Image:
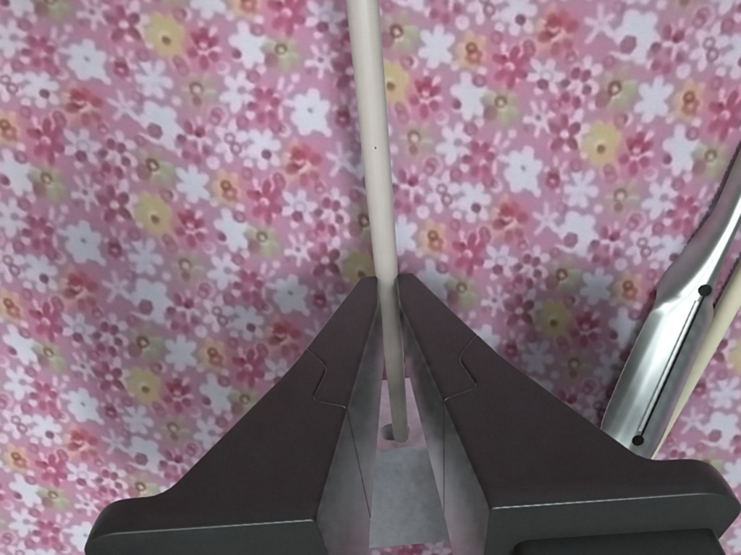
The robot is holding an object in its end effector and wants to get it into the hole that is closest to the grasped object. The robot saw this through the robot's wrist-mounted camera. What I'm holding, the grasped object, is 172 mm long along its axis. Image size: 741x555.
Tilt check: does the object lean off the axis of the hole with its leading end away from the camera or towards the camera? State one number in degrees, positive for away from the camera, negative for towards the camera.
12
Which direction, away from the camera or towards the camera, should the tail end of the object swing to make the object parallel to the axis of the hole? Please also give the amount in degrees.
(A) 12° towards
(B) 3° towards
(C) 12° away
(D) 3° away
C
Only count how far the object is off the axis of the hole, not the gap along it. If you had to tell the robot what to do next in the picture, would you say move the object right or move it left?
I'd say move it left.
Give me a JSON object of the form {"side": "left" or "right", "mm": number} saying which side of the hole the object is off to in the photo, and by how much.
{"side": "right", "mm": 2}
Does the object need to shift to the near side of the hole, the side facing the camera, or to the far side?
far
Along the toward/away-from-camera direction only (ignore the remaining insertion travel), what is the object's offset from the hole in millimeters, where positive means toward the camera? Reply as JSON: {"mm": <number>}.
{"mm": 8}
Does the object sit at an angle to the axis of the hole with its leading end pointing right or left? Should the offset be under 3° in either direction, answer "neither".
neither
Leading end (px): [401, 437]
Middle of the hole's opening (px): [394, 431]
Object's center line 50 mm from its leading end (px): [388, 288]
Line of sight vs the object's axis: 45°
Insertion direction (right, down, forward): [0.11, 0.95, 0.28]
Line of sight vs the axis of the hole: 57°
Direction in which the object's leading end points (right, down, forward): [0.09, 0.88, 0.47]
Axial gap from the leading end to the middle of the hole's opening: 3 mm
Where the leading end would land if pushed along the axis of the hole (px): [402, 445]
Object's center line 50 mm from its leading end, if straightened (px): [382, 273]
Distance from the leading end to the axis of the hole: 8 mm
